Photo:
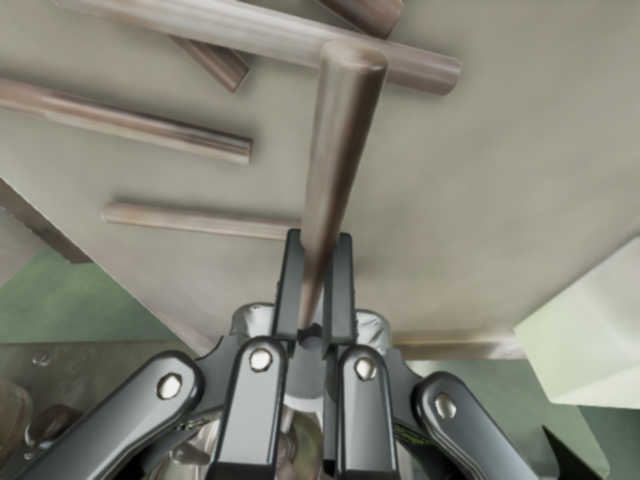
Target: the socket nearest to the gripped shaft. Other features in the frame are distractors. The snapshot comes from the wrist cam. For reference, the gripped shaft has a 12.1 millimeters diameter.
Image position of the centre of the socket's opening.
(310, 335)
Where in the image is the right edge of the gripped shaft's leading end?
(313, 317)
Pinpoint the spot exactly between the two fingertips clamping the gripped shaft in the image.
(317, 245)
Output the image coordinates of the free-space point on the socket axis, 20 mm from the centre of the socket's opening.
(307, 317)
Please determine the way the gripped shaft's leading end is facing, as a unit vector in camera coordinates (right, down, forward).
[-0.13, 0.60, 0.79]
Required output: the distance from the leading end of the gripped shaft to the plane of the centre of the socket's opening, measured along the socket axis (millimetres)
10.7
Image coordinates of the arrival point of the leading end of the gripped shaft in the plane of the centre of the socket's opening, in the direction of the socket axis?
(304, 328)
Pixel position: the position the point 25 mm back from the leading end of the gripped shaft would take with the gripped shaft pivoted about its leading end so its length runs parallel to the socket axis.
(297, 292)
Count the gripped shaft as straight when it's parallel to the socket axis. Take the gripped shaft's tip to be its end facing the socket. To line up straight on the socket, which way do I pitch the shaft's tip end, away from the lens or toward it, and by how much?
Toward the lens, 10°
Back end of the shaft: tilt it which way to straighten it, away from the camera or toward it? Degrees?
Away from the camera, 10°
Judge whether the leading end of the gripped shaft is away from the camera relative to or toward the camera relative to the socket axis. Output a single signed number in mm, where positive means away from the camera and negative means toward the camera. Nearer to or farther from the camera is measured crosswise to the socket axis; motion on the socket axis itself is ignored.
+4.9
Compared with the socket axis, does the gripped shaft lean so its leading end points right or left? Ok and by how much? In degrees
8° left
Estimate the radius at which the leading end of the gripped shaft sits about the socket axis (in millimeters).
5.8
